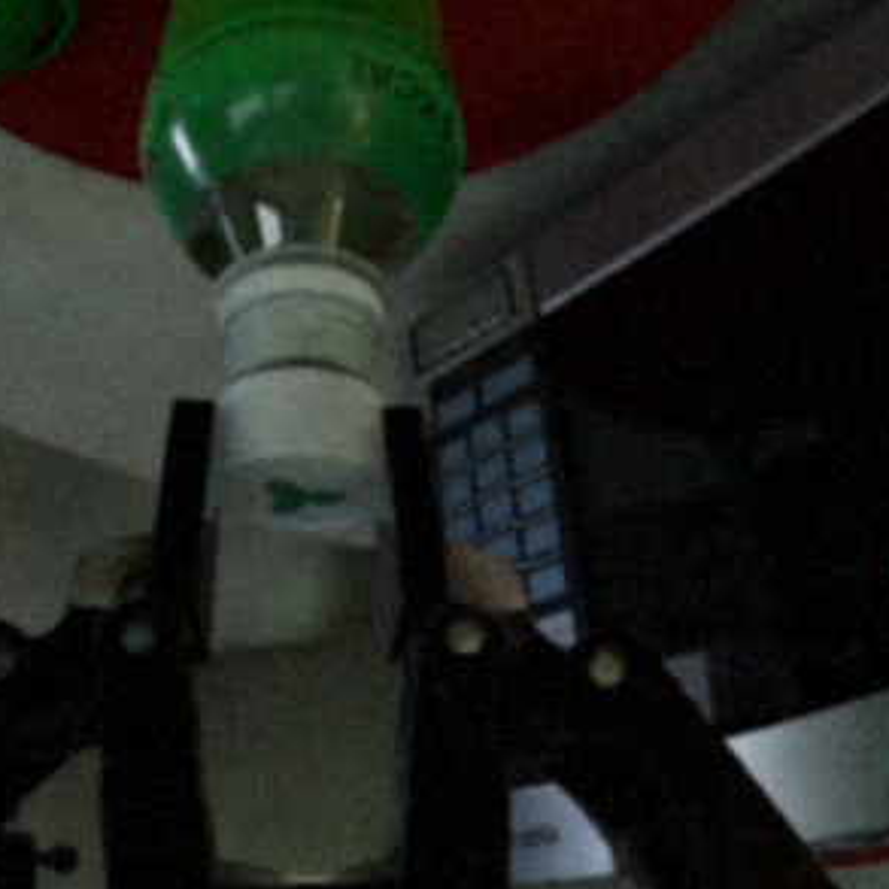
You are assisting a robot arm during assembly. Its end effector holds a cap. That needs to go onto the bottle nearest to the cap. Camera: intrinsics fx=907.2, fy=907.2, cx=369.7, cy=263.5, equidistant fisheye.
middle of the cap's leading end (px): (300,412)
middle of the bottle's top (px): (301,393)
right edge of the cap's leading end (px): (388,412)
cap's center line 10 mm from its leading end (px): (300,463)
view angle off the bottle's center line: 60 degrees
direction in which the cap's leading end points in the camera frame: [-0.04, -0.77, 0.64]
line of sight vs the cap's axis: 60 degrees
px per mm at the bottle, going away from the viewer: 2.9
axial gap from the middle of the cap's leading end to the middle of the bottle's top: 2.0 mm
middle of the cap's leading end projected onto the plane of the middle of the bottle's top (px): (300,402)
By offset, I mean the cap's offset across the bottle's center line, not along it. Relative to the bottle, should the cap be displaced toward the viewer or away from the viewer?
Toward the viewer
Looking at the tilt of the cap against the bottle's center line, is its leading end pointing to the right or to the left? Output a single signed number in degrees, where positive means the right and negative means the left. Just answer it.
1
